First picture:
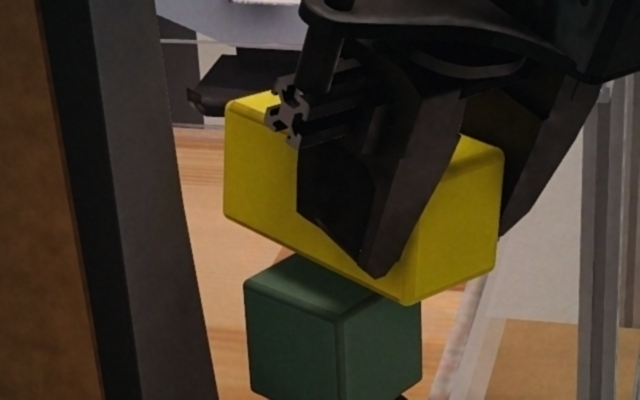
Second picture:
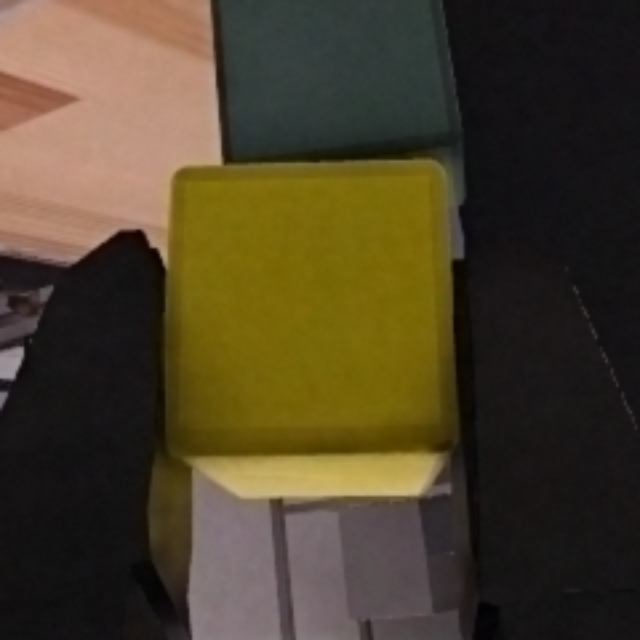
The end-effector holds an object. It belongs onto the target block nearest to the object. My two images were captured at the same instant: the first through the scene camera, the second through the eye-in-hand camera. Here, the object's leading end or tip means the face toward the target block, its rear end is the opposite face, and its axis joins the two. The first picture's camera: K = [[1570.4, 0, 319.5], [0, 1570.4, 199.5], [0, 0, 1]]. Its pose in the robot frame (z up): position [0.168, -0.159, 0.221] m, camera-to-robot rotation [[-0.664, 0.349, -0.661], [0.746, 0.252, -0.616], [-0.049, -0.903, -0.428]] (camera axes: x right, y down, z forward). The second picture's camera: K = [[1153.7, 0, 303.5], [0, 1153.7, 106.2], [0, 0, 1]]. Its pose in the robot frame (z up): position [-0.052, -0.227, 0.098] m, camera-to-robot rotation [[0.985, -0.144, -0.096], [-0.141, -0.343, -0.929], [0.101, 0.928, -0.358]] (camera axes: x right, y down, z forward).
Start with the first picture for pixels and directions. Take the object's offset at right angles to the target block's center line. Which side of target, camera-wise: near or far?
Far.
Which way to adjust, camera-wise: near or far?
Near.
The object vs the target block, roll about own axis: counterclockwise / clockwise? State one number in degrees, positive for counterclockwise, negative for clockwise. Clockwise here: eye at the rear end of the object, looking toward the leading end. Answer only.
-5
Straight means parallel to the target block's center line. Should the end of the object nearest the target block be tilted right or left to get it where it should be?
right
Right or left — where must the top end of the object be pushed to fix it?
It must be pushed to the left.
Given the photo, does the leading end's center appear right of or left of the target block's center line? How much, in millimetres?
5.4 mm right
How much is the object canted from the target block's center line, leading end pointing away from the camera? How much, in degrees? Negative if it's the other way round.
-2
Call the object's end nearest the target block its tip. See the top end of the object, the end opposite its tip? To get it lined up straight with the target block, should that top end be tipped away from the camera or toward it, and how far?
Toward the camera, 2 degrees.
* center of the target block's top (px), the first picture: (331, 274)
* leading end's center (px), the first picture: (354, 245)
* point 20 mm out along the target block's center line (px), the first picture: (327, 193)
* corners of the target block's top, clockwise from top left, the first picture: (239, 280), (325, 232), (423, 267), (338, 319)
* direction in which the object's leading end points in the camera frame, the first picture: [-0.04, 0.92, 0.39]
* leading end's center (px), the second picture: (318, 237)
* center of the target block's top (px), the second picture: (353, 192)
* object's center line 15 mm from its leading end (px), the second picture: (320, 357)
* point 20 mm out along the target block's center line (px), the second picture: (372, 346)
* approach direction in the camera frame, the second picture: [-0.10, -0.93, 0.36]
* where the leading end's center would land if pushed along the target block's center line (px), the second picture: (313, 191)
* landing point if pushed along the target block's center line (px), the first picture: (355, 269)
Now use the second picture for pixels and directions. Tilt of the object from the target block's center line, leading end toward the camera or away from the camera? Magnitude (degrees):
2° away
